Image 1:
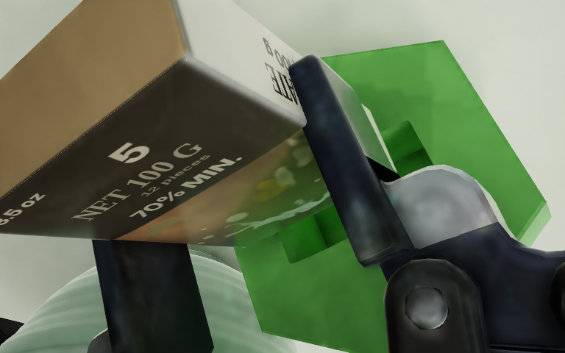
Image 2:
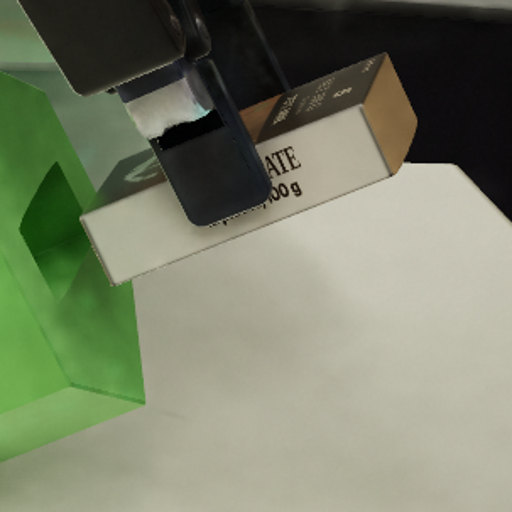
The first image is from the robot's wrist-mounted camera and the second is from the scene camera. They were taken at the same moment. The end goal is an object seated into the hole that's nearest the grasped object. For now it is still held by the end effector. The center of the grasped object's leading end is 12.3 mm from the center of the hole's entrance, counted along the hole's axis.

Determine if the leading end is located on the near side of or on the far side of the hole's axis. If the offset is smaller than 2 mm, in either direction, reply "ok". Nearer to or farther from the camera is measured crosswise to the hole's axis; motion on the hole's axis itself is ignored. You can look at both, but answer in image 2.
Far side
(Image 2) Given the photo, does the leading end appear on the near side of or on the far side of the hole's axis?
Far side
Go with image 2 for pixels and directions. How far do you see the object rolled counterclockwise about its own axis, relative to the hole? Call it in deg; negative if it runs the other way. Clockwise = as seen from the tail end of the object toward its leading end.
-3
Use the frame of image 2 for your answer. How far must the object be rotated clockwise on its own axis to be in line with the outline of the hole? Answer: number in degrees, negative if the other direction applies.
-3
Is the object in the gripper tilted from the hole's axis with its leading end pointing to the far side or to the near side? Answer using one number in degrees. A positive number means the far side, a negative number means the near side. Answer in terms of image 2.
0
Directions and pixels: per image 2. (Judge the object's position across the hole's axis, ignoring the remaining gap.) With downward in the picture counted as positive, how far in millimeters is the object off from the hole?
+4.1 mm
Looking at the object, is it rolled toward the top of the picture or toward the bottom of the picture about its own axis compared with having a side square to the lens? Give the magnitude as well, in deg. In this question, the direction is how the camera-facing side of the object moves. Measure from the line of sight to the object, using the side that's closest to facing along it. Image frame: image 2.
12° down
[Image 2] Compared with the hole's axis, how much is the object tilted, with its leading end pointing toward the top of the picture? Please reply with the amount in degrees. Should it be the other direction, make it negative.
1
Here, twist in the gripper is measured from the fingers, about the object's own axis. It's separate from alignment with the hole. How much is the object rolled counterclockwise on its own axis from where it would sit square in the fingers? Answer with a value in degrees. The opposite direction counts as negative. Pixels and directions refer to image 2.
-2
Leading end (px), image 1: [303, 180]
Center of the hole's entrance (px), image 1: [346, 194]
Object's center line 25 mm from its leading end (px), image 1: [251, 163]
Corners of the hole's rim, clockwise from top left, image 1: [265, 200], [406, 115], [446, 187], [291, 267]
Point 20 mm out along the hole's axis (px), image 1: [313, 185]
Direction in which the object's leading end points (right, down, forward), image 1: [0.52, 0.16, 0.84]
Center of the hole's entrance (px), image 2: [57, 230]
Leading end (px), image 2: [115, 224]
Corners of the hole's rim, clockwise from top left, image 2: [55, 157], [95, 235], [59, 308], [16, 225]
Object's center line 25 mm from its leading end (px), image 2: [207, 187]
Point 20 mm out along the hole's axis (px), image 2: [129, 200]
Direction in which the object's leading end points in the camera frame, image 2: [-0.87, 0.35, 0.34]
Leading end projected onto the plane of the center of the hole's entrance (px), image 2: [71, 243]
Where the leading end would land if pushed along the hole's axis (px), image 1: [323, 186]
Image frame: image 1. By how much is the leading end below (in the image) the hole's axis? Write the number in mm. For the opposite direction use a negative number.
-0.5
